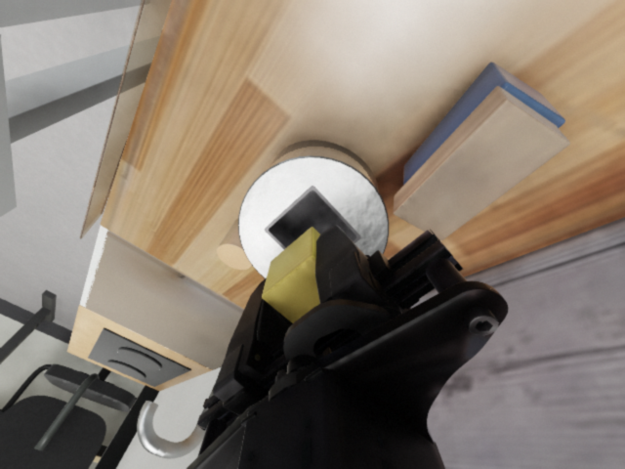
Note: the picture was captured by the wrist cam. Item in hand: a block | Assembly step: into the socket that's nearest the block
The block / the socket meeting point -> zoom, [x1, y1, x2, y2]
[210, 130, 420, 340]
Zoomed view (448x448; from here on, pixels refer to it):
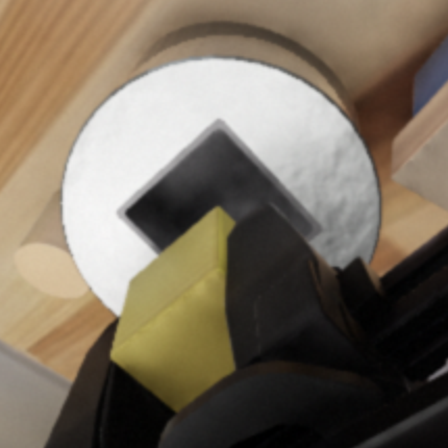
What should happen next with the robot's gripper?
Swing the block's rear end 3° to the left, pivoting on its leading end. Shift the block 2 mm to the left and 13 mm nearer to the camera. Then push it straight in.
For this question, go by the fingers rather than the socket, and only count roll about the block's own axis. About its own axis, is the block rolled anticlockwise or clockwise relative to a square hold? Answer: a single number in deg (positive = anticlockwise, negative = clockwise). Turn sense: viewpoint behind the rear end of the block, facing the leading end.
-1
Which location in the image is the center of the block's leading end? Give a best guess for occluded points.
[217, 285]
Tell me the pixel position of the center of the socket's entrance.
[218, 221]
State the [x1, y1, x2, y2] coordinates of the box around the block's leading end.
[127, 202, 305, 358]
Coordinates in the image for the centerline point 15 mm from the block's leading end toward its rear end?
[217, 322]
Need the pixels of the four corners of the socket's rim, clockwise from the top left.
[122, 213], [219, 126], [315, 228], [218, 305]
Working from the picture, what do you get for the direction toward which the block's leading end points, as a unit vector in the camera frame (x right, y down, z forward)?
[0.00, -0.41, 0.91]
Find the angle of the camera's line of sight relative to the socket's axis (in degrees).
23
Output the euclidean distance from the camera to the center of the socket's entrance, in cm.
13.9 cm
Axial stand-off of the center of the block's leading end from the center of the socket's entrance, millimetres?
7 mm
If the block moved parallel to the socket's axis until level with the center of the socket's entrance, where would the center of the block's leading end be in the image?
[218, 271]
